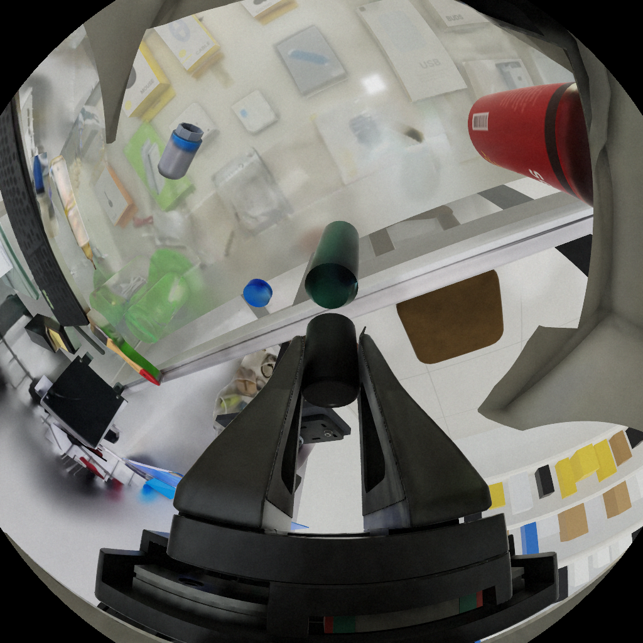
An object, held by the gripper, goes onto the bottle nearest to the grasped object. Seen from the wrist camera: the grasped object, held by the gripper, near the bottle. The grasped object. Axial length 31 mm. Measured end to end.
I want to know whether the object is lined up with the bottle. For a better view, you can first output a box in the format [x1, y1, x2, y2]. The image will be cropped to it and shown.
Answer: [200, 250, 410, 460]
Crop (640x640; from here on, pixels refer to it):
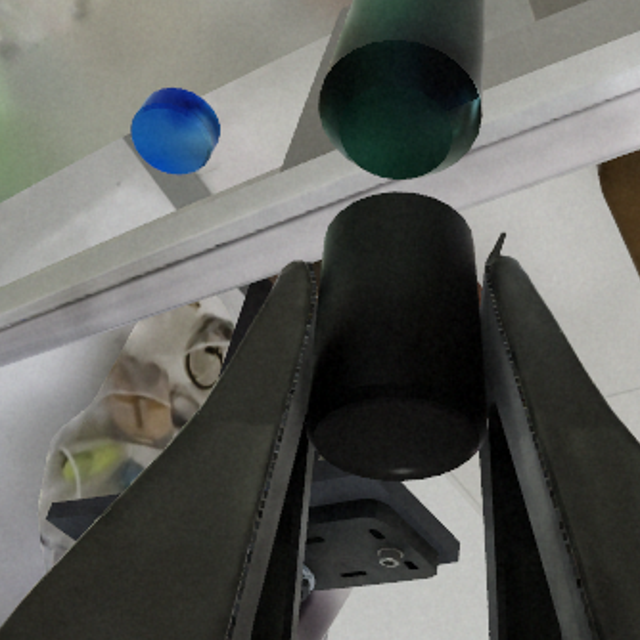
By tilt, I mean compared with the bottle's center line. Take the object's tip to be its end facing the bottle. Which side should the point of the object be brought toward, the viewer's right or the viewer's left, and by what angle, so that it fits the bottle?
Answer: The viewer's right, 5.9°
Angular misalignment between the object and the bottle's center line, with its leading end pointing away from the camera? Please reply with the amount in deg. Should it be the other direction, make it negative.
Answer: -2.6
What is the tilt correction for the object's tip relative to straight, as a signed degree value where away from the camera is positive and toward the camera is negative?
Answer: +2.6°
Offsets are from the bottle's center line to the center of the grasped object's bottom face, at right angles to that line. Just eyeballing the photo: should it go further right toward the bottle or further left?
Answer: It should go further left.
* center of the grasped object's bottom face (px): (398, 247)
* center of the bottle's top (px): (395, 134)
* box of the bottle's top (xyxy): [335, 81, 456, 183]
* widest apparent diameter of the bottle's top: 122 px
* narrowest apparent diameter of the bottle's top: 100 px
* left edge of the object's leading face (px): (323, 240)
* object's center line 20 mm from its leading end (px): (397, 363)
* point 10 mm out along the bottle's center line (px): (388, 169)
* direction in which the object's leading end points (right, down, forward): [0.03, -0.68, 0.73]
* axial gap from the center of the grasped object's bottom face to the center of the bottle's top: 27.6 mm
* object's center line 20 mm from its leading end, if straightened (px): (381, 356)
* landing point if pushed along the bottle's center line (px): (415, 137)
